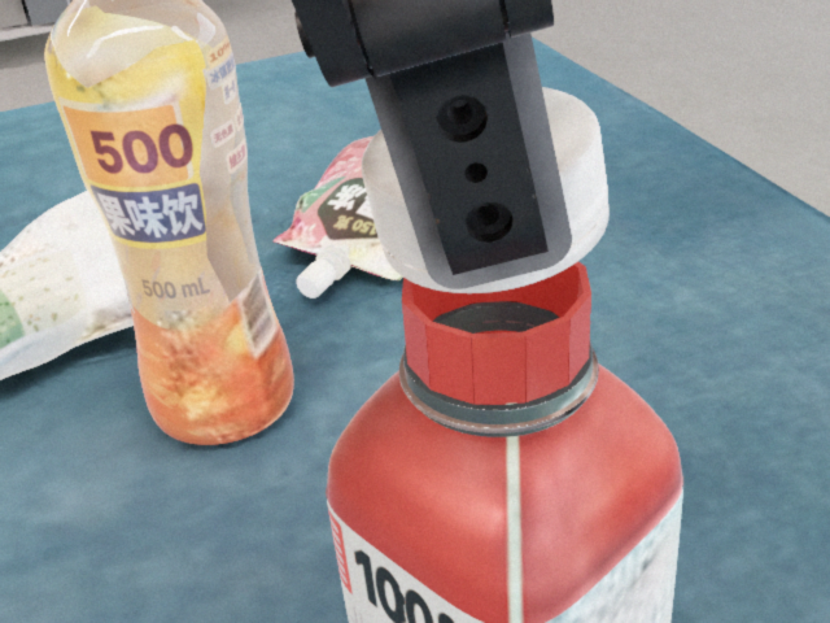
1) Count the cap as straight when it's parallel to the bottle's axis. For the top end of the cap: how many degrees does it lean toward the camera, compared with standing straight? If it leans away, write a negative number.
+3.8°
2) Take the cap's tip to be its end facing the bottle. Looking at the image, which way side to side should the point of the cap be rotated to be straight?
Left
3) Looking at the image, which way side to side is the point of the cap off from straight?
Right
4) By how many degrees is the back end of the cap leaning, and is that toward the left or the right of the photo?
7.2°, toward the left.
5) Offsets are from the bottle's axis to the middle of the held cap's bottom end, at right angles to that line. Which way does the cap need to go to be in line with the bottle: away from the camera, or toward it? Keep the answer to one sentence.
It needs to go toward the camera.
